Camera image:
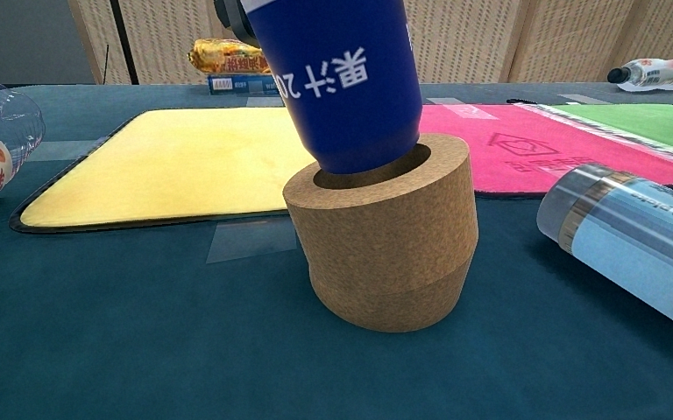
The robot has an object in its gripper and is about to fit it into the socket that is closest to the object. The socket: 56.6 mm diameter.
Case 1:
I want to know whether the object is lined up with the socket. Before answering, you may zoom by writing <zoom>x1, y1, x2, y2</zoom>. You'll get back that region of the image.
<zoom>190, 0, 460, 270</zoom>
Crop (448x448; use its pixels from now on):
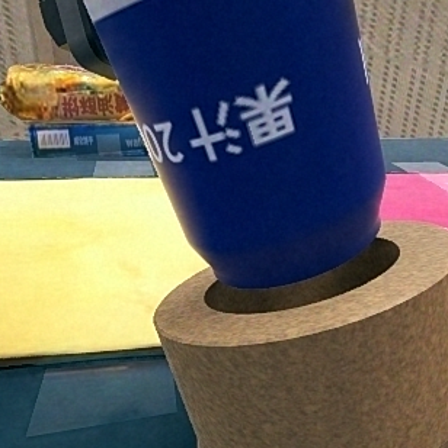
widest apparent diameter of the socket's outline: 202 px
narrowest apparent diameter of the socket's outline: 61 px
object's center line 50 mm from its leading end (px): (235, 52)
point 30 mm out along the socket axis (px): (272, 165)
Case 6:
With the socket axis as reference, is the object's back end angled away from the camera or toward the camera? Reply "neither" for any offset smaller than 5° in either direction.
toward
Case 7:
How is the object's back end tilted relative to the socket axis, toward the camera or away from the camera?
toward
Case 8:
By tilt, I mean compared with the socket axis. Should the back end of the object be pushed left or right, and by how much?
Right, 3.1°
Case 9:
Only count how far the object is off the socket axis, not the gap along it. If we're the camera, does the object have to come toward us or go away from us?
toward us
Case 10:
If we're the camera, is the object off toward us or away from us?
away from us
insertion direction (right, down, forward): [0.27, 0.87, 0.40]
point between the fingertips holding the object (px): (222, 9)
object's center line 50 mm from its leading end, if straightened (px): (246, 48)
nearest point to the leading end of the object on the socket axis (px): (291, 244)
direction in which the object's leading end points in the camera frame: [0.32, 0.78, 0.54]
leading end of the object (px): (293, 241)
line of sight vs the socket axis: 72.6°
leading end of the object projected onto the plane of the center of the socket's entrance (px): (300, 267)
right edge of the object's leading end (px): (378, 213)
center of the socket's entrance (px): (298, 270)
